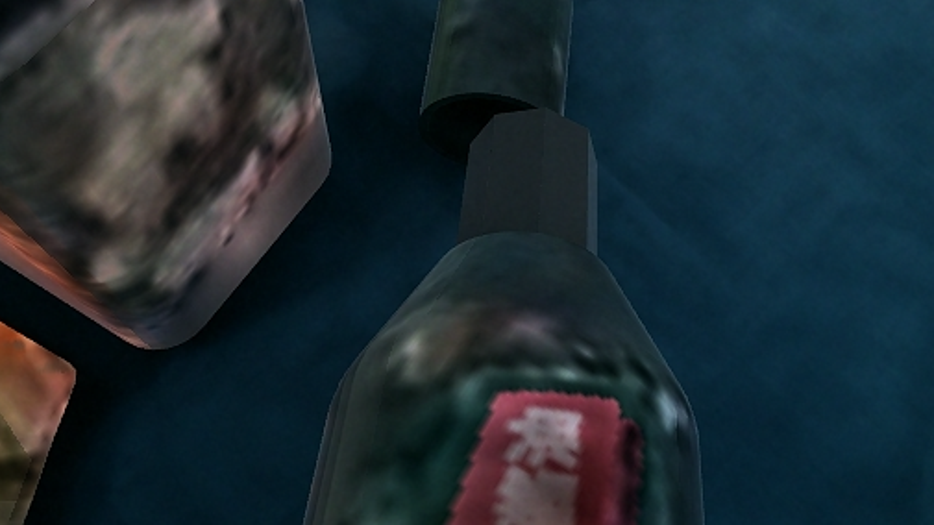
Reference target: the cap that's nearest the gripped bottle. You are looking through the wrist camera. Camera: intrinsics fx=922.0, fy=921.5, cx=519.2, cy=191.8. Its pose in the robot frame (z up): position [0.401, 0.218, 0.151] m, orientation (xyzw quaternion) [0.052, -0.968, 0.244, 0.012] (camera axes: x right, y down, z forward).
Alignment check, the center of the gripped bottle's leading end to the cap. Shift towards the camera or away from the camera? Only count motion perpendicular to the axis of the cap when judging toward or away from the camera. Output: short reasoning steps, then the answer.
Leading end at [534, 153], cap at [489, 134]
Gap along the axis ≈ 9.5 mm
Pushed straight in, it lands at [538, 108]
Its miss has a component of 31.6 px towards the camera
Scale that way ≈ 2.93 px/mm
Offset = 31.6 / 2.93 = 10.8 mm
Answer: away
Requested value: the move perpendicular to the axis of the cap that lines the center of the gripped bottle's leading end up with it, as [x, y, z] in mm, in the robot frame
[8.6, 0.0, -10.6]
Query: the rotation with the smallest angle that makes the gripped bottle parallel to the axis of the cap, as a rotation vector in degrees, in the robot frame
[-13, 0, -1]
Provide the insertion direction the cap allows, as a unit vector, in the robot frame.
[0.00, -1.00, 0.00]
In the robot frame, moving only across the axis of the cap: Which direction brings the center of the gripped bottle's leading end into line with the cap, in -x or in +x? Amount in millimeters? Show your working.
Move right ≈ -8.4 mm, along [-1.00, 0.00, -0.02]
Move away from the camera ≈ 10.8 mm, along [0.02, 0.00, -1.00]
x: -8.4 × -1.0 + 10.8 × 0.02 = 8.6 mm
Answer: +x, 8.6 mm
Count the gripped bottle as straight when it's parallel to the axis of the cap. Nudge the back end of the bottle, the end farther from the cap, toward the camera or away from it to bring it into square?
Away from it
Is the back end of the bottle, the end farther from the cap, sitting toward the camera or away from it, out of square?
Toward the camera
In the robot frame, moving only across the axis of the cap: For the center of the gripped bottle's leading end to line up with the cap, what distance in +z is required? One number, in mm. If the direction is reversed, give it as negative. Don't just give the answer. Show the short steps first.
Move right ≈ -8.4 mm, along [-1.00, 0.00, -0.02]
Move away from the camera ≈ 10.8 mm, along [0.02, 0.00, -1.00]
z: -8.4 × -0.02 + 10.8 × -1.0 = -10.6 mm
Answer: -10.6
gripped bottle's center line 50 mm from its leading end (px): [513, 412]
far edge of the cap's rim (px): [487, 165]
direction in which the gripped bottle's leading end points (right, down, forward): [0.07, -0.75, 0.66]
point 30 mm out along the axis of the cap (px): [470, 280]
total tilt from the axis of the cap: 13°
